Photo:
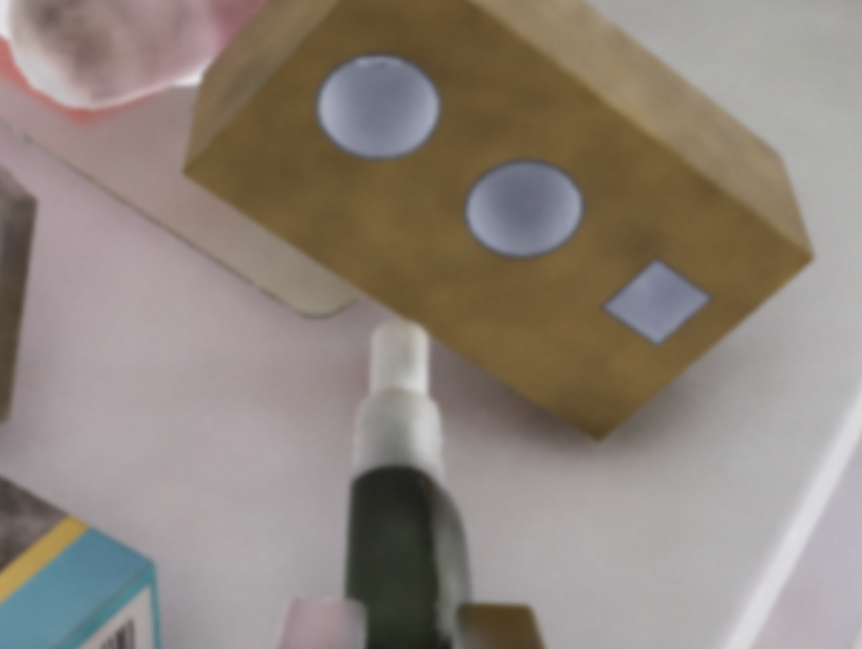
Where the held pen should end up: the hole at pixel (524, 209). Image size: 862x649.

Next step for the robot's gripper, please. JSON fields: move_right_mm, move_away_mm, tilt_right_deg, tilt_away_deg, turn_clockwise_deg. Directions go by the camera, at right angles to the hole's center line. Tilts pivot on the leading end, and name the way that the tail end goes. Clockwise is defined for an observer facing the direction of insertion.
{"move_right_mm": 15.1, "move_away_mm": 0.3, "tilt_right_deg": 1, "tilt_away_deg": -7, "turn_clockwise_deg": 0}
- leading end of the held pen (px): (399, 336)
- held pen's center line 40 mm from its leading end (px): (399, 641)
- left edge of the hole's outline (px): (467, 212)
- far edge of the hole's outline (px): (525, 255)
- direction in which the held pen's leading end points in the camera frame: [-0.03, -0.64, 0.77]
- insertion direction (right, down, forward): [-0.04, -0.54, 0.84]
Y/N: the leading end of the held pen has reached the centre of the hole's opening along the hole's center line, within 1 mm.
no
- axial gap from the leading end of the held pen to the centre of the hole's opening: 23.3 mm
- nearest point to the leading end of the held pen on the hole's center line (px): (536, 331)
